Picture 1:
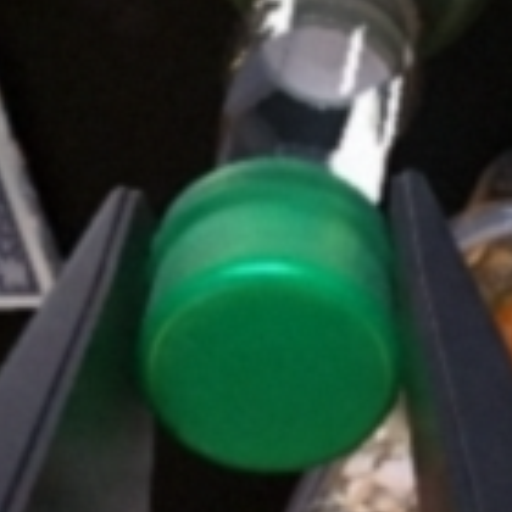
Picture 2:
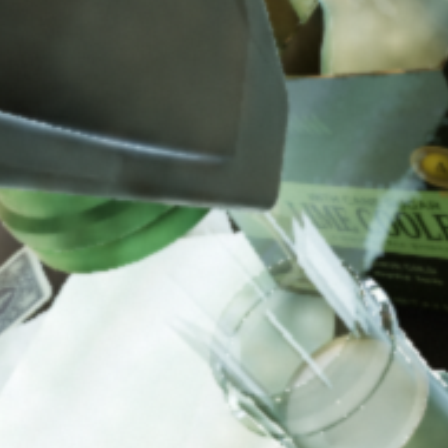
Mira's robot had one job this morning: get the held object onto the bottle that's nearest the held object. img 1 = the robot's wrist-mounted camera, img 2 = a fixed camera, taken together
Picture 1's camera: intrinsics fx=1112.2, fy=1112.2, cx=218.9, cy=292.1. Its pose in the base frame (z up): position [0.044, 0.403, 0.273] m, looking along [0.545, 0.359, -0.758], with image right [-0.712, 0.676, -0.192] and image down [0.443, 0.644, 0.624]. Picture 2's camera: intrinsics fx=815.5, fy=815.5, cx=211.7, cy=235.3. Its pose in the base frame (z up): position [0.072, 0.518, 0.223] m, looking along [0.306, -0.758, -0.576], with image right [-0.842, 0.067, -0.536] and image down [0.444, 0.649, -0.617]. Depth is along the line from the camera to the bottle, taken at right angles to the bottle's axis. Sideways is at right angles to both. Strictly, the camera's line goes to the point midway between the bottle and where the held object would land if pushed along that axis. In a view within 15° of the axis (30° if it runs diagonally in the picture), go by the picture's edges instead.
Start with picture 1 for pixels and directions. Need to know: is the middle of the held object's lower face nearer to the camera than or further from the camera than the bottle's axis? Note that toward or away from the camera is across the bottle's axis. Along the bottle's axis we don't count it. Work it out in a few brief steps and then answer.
Picture 1: leading end at [273, 264], bottle at [301, 156]
Picture 2: leading end at [132, 184], bottle at [232, 266]
Let g be the gap along the axis, d the offset away from picture 1's camera, and s the offset to the right in picture 1
s ≈ 0.0 mm
In picture 1 it looks 11.7 mm out along the axis: 0.54 g + 0.84 d = 11.7
In picture 2 it looks 13.7 mm out along the axis: 0.79 g - 0.15 d - 0.59 s = 13.7
Solving: g = 17.8 mm, d = 2.5 mm
So: Further
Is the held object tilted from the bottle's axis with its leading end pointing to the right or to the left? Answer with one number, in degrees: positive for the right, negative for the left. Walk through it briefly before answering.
Leading end at [273, 264]
10 mm back along its center line: [271, 318]
If it were straight, that would be at [258, 325]
The difference has a component of 11.0 px to the right
At about 10.1 px/mm, that's 11.0 / 10.1 = 1.1 mm
Its tail end leans asin(1.1 / 10) = 6° that way, so its leading end points to the left
So: -6
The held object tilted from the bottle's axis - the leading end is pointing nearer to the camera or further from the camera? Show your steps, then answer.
If it were straight, the held object would be seen about 39° from end-on
It's seen about 33° from end-on
Its tail end leans 39 - 33 = 6° nearer to the camera, so its leading end points further from the camera
So: Further
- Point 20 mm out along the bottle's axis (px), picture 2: [135, 154]
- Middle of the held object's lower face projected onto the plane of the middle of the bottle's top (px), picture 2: [220, 281]
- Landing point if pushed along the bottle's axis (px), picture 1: [297, 173]
